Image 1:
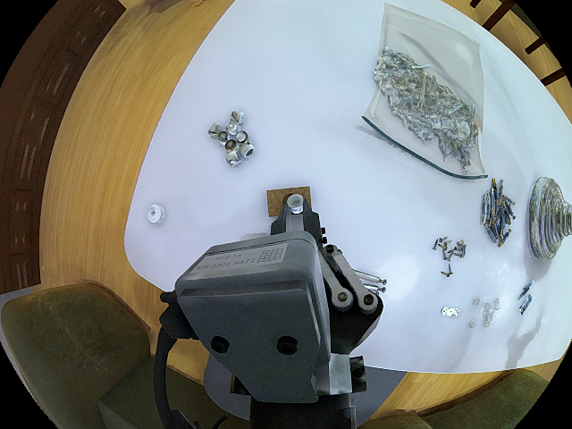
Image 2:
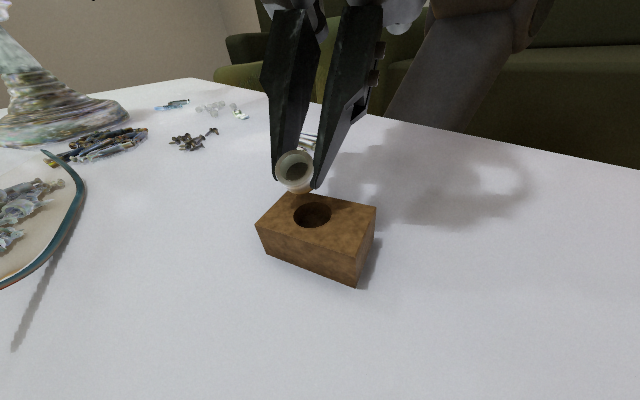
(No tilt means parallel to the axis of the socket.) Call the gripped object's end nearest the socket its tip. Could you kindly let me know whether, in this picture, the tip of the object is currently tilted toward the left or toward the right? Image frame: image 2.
The tip is tilted toward the right.
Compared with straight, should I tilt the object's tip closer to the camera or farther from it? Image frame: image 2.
Closer to the camera.
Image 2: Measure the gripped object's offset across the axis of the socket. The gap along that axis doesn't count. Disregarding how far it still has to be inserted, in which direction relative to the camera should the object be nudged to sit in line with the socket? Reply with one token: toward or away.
toward
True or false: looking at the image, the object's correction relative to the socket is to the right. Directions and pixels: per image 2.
True
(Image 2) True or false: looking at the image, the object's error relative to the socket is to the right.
False
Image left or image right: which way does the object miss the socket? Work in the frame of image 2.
Image left
